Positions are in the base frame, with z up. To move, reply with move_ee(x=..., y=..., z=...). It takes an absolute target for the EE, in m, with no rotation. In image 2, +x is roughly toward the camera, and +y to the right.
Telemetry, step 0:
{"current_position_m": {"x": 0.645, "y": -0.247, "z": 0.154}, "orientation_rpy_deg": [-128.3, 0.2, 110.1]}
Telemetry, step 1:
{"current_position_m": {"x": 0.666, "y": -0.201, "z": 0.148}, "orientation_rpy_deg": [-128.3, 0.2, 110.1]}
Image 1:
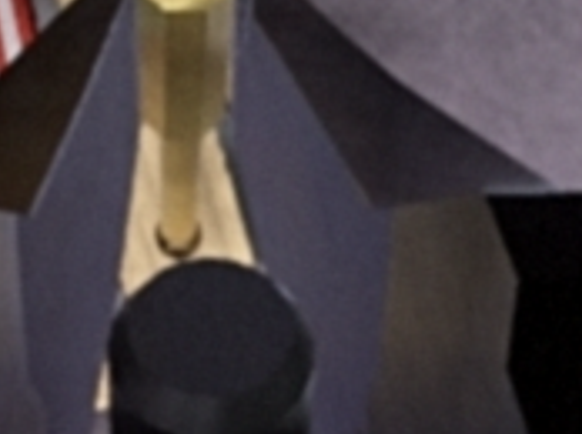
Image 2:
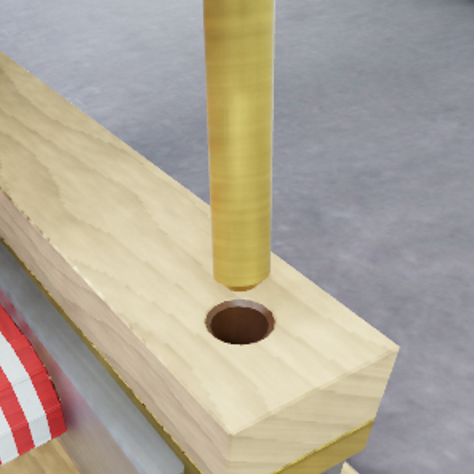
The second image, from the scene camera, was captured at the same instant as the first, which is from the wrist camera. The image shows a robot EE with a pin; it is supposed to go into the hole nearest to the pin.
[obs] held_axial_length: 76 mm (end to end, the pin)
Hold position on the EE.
move_ee(x=0.666, y=-0.201, z=0.148)
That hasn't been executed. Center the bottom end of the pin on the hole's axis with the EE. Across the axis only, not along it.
move_ee(x=0.666, y=-0.201, z=0.148)
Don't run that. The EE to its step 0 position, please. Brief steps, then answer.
Now at {"x": 0.666, "y": -0.201, "z": 0.148}
Move by {"x": -0.021, "y": -0.046, "z": 0.006}
x: 0.666 - 0.021 = 0.645
y: -0.201 - 0.046 = -0.247
z: 0.148 + 0.006 = 0.154
So: move_ee(x=0.645, y=-0.247, z=0.154)
